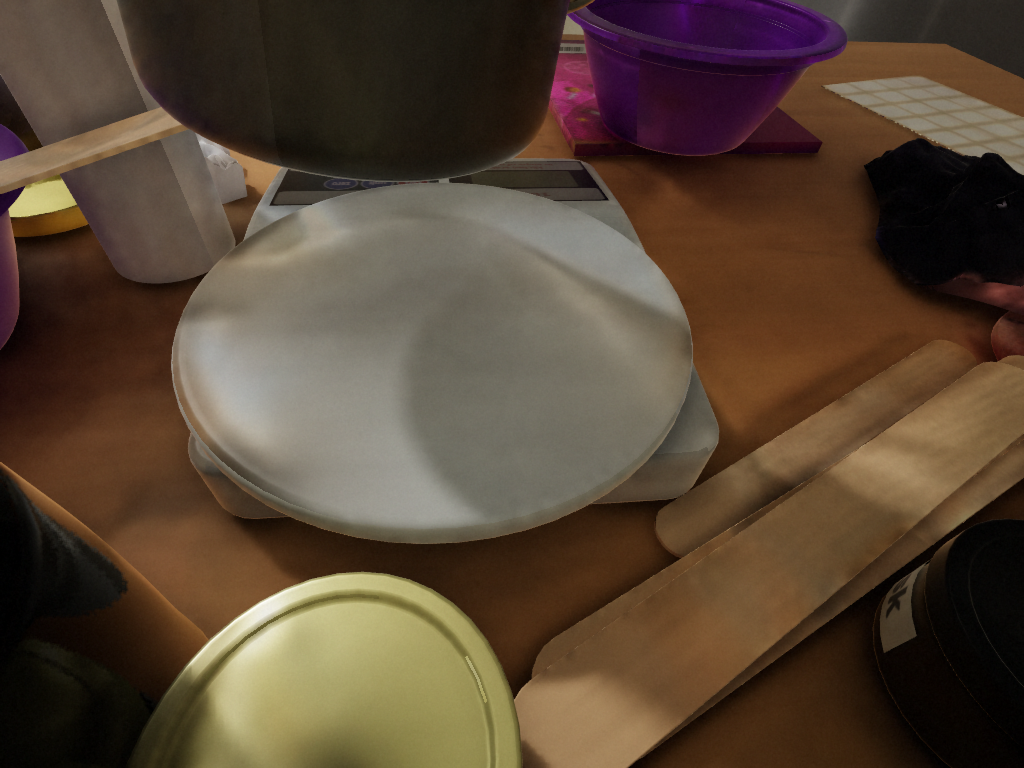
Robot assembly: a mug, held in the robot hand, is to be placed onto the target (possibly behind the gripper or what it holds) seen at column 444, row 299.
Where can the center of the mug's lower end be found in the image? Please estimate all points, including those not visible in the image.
(360, 97)

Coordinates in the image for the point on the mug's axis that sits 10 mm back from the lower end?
(359, 52)

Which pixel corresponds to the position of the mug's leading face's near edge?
(359, 186)

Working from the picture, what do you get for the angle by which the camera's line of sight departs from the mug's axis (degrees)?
69

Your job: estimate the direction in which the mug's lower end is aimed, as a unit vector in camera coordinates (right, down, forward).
[-0.19, 0.66, 0.72]

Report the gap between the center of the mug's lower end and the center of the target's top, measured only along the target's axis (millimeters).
54.5

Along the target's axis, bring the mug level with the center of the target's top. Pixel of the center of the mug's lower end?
(386, 276)

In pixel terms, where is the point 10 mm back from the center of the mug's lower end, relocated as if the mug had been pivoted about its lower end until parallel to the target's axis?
(354, 51)

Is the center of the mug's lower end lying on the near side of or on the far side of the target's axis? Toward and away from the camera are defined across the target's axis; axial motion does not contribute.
Far side

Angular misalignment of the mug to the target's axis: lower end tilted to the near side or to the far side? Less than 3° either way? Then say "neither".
neither

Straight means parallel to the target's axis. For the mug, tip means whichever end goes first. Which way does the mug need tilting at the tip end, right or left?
Right

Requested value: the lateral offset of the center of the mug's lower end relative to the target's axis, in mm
22.2
